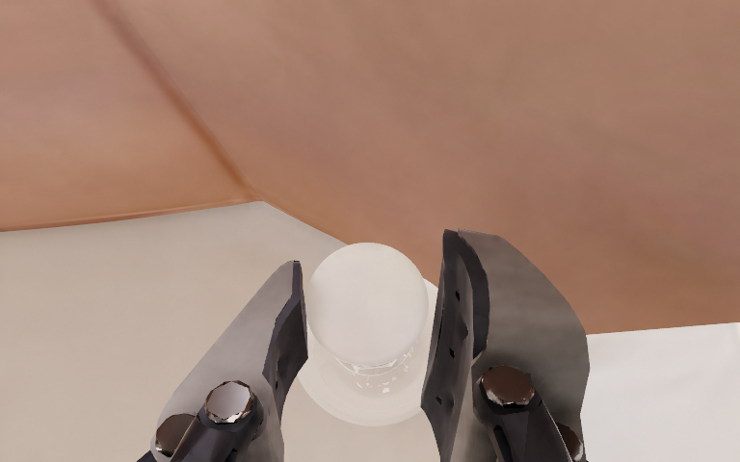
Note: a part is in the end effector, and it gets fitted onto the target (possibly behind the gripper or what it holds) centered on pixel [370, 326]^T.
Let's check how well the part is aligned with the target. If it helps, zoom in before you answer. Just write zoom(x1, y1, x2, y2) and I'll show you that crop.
zoom(290, 220, 480, 410)
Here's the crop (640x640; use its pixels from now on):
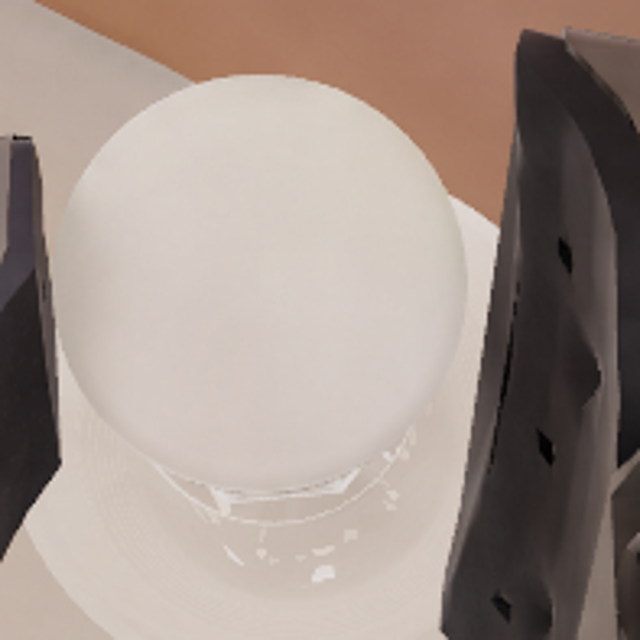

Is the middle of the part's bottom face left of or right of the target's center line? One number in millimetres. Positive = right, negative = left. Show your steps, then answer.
Leading end at (261,296), target at (272,357)
Gap along the axis ≈ 8.1 mm
Pushed straight on, it lands at (262,306)
Its miss has a component of 9.1 px left
Scale that way ≈ 11.25 px/mm
Offset = 9.1 / 11.25 = 0.8 mm
=> -0.8

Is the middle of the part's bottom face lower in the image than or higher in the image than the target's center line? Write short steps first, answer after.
Leading end at (261,296), target at (272,357)
Gap along the axis ≈ 8.1 mm
Pushed straight on, it lands at (262,306)
Its miss has a component of 50.4 px up in the image
Scale that way ≈ 11.38 px/mm
Offset = 50.4 / 11.38 = 4.4 mm
=> higher

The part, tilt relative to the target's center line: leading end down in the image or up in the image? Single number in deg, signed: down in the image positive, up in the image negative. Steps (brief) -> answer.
Leading end at (261,296)
20 mm back along its center line: (257,272)
If it were straight, that would be at (258,267)
The difference has a component of 4.9 px down in the image
At about 13.72 px/mm, that's 4.9 / 13.72 = 0.4 mm
Its tail end leans asin(0.4 / 20) = 1° that way, so its leading end points up in the image
=> -1

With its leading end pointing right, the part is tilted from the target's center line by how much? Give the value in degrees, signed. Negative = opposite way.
0

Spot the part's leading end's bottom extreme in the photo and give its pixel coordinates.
(261,494)

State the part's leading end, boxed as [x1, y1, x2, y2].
[71, 111, 451, 493]

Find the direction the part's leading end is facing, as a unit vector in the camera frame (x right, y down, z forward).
[0.01, 0.24, 0.97]

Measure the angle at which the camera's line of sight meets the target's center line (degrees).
4°
